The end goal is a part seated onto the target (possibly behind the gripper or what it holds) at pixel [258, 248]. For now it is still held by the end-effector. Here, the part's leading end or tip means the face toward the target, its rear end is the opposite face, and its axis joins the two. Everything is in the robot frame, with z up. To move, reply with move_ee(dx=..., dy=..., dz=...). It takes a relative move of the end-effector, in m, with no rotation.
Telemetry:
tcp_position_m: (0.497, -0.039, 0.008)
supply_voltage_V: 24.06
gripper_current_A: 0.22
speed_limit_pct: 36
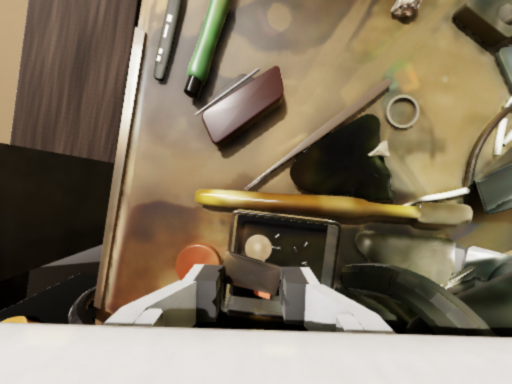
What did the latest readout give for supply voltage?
24.06 V
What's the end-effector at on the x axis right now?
0.497
